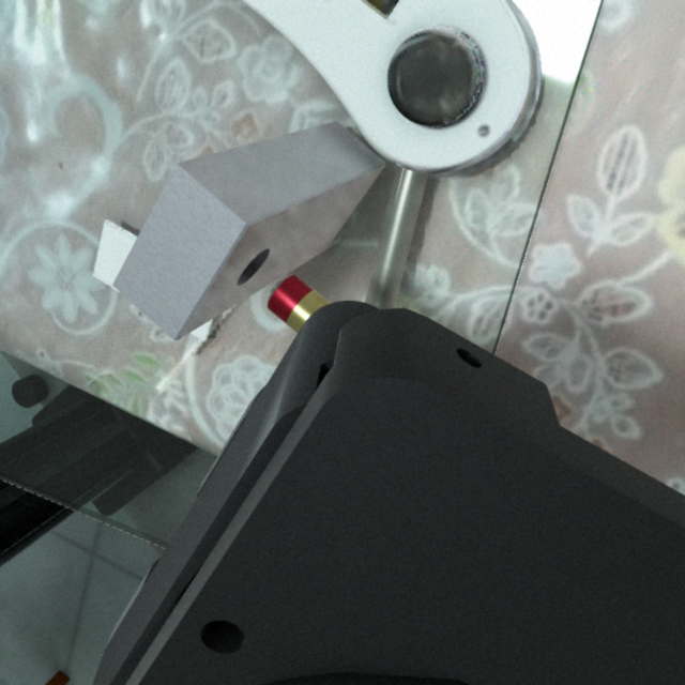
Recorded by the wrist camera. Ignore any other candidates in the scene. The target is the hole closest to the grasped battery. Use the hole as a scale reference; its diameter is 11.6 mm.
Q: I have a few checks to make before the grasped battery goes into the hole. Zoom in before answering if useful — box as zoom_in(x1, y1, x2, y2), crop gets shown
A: zoom_in(180, 190, 320, 330)
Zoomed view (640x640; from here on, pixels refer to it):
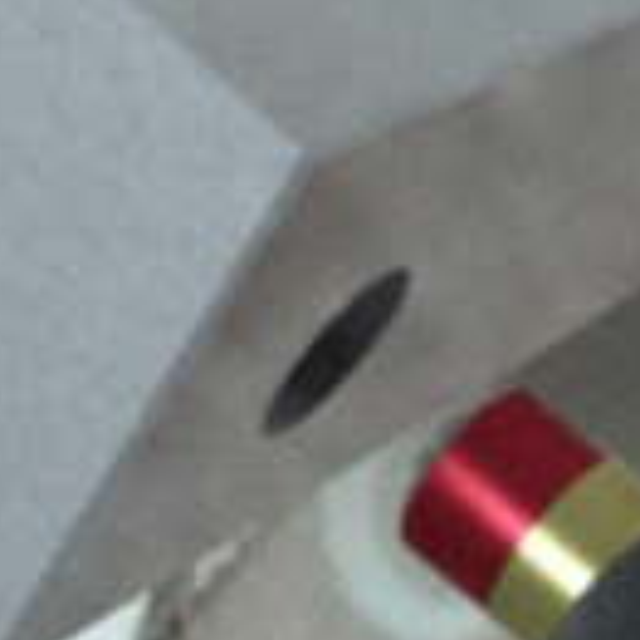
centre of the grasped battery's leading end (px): [438, 442]
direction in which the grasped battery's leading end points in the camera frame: [-0.76, -0.63, 0.14]
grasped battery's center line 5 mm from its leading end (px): [512, 503]

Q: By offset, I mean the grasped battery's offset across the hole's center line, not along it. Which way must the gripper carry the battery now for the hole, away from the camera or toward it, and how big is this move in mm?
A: Away from the camera, 5.2 mm.

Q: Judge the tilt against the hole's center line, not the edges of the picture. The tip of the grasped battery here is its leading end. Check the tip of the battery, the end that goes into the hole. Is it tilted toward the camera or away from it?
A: Away from it

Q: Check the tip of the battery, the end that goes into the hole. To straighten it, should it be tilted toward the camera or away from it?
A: Toward the camera
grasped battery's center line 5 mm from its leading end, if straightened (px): [511, 506]
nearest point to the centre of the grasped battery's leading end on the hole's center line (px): [452, 454]
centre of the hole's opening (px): [336, 353]
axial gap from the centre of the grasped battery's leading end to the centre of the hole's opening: 8.2 mm
